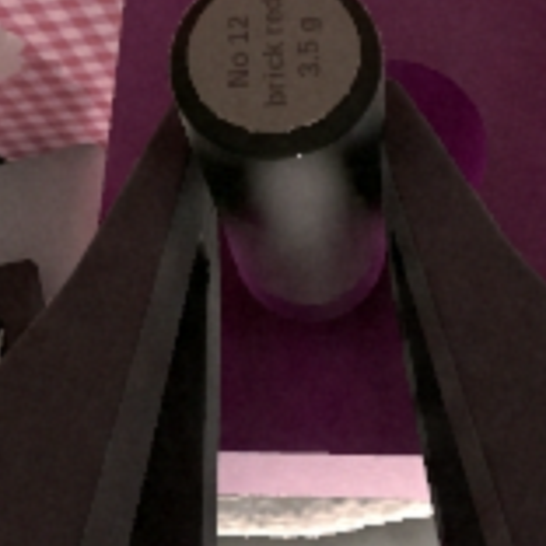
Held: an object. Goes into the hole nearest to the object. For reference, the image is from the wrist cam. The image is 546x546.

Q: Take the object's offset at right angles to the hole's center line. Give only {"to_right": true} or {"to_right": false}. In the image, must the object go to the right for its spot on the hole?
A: {"to_right": true}
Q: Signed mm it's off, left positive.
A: 13.1 mm
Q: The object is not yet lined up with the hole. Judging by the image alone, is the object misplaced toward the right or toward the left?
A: Toward the left
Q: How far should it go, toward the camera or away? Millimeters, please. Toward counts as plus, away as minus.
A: -15.4 mm
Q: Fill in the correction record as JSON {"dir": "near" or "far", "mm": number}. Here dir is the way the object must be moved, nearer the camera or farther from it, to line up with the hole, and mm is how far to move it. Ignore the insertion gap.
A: {"dir": "far", "mm": 15.4}
